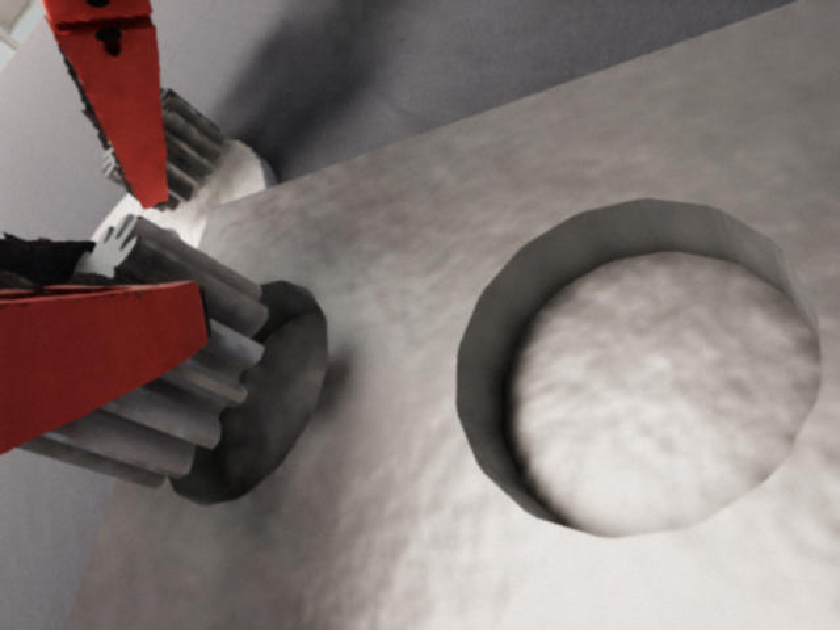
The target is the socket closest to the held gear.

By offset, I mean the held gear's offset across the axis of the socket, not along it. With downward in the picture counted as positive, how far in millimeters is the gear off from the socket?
+1.9 mm
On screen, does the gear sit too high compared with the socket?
No
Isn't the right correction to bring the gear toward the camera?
Yes
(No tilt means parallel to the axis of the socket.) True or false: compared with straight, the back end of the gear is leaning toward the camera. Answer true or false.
false
